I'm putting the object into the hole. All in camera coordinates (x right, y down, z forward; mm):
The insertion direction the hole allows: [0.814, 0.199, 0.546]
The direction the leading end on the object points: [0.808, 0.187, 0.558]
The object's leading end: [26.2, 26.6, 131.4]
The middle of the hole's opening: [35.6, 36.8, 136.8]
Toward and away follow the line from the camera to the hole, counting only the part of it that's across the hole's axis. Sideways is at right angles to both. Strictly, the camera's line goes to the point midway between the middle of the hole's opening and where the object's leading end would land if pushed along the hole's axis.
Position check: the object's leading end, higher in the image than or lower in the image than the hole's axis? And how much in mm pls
7.9 mm higher
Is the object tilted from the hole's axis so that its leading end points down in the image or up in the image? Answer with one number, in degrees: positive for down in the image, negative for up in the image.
-1
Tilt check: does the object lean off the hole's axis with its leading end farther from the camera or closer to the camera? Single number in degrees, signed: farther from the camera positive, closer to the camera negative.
1
